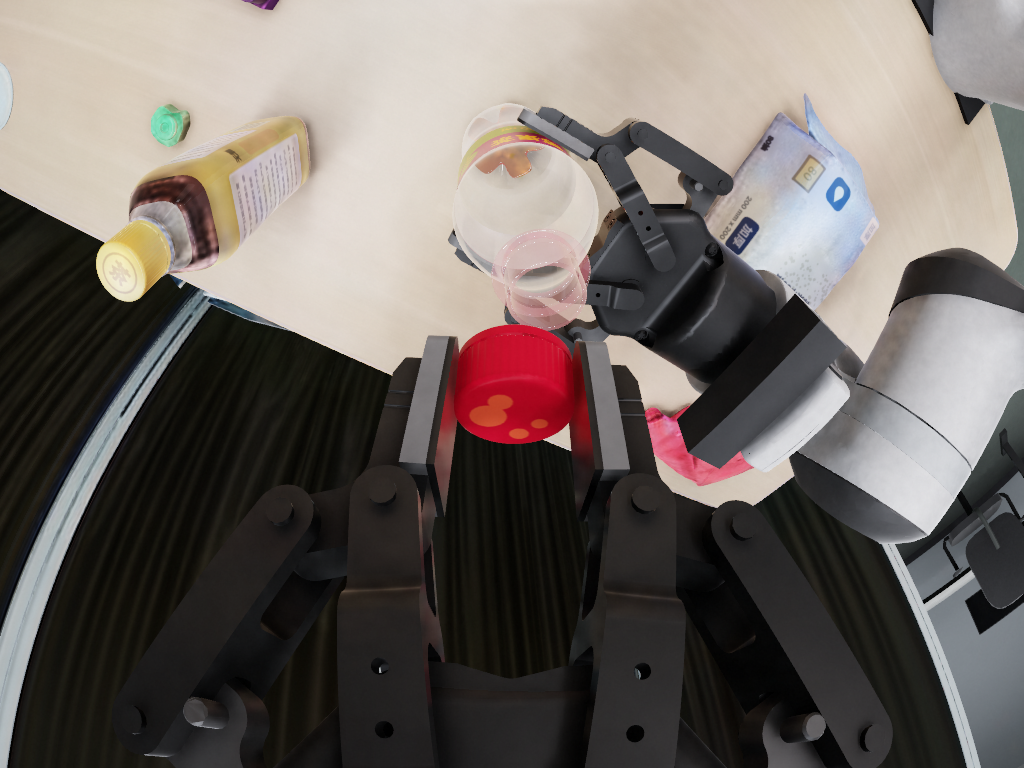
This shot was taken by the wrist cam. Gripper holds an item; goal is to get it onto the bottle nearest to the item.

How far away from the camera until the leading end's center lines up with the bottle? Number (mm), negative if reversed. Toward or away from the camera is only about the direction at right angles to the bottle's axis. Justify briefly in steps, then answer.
Leading end at (514, 364), bottle at (547, 298)
Gap along the axis ≈ 27.6 mm
Pushed straight on, it lands at (506, 307)
Its miss has a component of 1.0 px away from the camera
Scale that way ≈ 2.79 px/mm
Offset = 1.0 / 2.79 = 0.4 mm
Answer: -0.4

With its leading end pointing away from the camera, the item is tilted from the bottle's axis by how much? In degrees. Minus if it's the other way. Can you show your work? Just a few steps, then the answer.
Leading end at (514, 364)
10 mm back along its center line: (514, 396)
If it were straight, that would be at (518, 390)
The difference has a component of 4.9 px away from the camera
At about 3.05 px/mm, that's 4.9 / 3.05 = 1.6 mm
Its tail end leans asin(1.6 / 10) = 9° that way, so its leading end points toward the camera
Answer: -9

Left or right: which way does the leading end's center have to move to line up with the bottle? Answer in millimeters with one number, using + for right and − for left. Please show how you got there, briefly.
Leading end at (514, 364), bottle at (547, 298)
Gap along the axis ≈ 27.6 mm
Pushed straight on, it lands at (506, 307)
Its miss has a component of 41.5 px left
Scale that way ≈ 3.3 px/mm
Offset = 41.5 / 3.3 = 12.6 mm
Answer: 12.6

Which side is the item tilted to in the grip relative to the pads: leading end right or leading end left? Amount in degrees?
1° left
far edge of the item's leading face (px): (524, 398)
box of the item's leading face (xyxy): [457, 323, 572, 398]
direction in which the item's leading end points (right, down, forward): [0.01, -0.79, 0.62]
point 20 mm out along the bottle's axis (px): (558, 336)
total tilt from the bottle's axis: 12°
